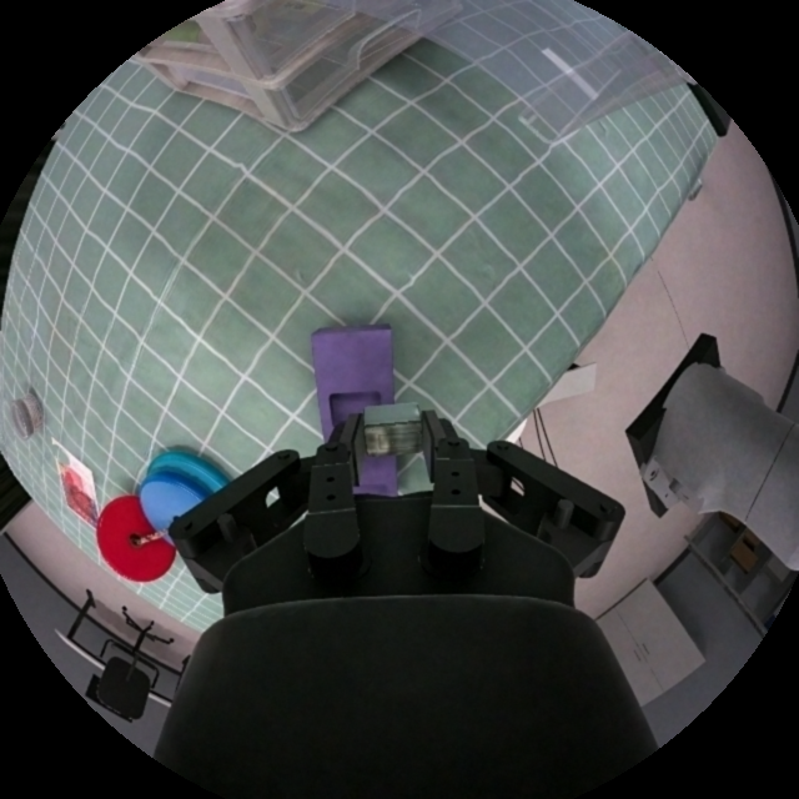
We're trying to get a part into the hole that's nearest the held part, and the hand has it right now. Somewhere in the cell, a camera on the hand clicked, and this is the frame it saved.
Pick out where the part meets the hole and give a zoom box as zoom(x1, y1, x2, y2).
zoom(280, 310, 470, 500)
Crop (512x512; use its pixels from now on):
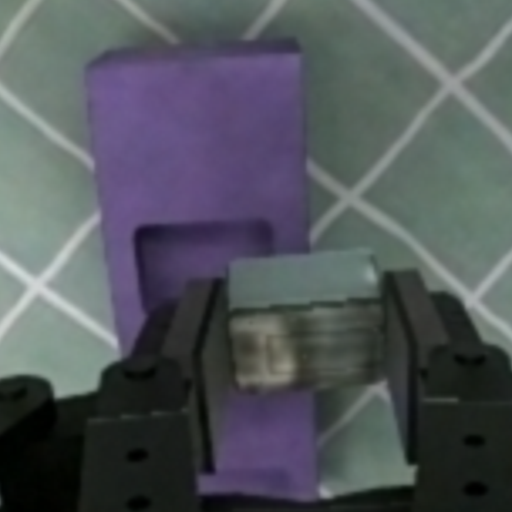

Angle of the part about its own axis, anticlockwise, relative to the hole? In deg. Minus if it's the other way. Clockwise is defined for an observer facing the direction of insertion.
2

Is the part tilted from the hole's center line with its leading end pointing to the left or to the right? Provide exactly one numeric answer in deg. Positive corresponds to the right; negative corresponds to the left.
0

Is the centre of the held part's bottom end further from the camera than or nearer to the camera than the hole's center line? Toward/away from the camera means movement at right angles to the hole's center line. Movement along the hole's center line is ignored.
nearer

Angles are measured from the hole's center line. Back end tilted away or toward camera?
away

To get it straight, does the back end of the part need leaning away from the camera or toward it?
Toward the camera

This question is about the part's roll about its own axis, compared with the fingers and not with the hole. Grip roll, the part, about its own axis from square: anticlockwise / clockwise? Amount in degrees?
anticlockwise, 1°

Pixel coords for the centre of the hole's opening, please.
[205, 269]

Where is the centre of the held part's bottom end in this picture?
[302, 294]

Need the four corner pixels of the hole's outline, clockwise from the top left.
[131, 225], [272, 218], [277, 311], [142, 318]

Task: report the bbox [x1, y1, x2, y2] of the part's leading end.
[223, 244, 375, 341]

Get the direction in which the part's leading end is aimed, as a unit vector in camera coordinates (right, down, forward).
[-0.08, -0.53, 0.84]

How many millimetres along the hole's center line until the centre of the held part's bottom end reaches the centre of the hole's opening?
20 mm

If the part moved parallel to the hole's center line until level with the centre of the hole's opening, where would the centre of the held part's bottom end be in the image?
[297, 259]

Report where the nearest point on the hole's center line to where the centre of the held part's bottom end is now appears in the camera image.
[200, 306]
